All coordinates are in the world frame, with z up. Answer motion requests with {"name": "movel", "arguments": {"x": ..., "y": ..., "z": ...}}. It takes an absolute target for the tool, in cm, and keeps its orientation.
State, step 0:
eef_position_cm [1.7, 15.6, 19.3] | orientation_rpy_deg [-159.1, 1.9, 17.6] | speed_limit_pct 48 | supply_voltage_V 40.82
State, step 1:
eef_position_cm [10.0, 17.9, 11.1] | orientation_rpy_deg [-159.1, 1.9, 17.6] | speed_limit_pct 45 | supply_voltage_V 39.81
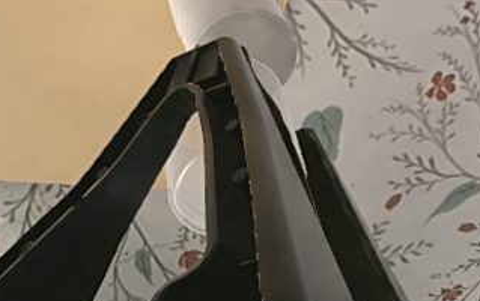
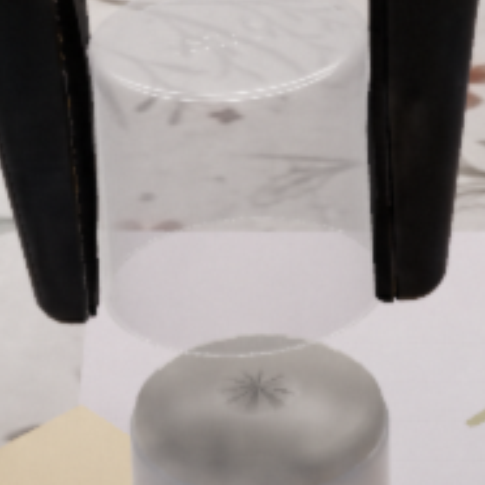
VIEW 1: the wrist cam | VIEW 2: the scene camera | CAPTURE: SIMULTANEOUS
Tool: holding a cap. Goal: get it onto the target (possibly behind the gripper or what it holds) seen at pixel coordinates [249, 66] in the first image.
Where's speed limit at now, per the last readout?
45%
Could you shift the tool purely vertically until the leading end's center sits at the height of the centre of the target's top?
{"name": "movel", "arguments": {"x": 10.0, "y": 17.9, "z": 10.6}}
